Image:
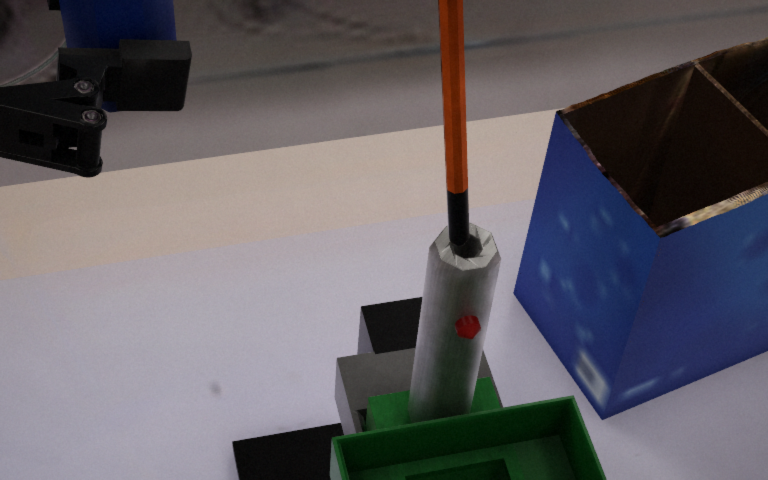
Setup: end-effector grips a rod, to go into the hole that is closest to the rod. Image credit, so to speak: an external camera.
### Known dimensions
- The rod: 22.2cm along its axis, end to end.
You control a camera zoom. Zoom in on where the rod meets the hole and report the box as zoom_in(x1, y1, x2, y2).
zoom_in(410, 180, 510, 280)
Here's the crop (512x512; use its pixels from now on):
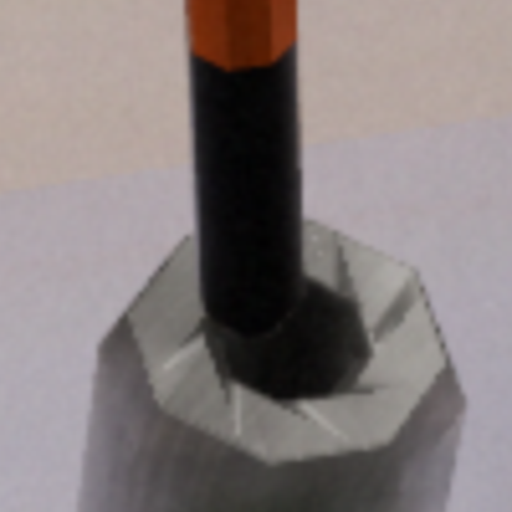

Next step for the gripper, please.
Tilt the rod's top 8° to the right and 2° nearer to the camera, pivoting on its lower end. Move the rod 2.7 mm to the right and 1.0 mm further from the camera. Then guide it straight in.

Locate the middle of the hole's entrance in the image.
(288, 337)

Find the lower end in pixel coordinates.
(251, 319)

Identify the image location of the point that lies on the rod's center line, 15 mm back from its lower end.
(246, 166)

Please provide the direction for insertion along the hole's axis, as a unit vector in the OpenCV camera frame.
[-0.06, 0.64, 0.76]

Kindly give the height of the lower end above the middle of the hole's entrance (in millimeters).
2.3 mm

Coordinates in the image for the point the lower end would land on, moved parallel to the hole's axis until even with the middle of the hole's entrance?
(248, 341)

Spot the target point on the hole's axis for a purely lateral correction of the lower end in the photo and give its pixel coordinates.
(292, 315)
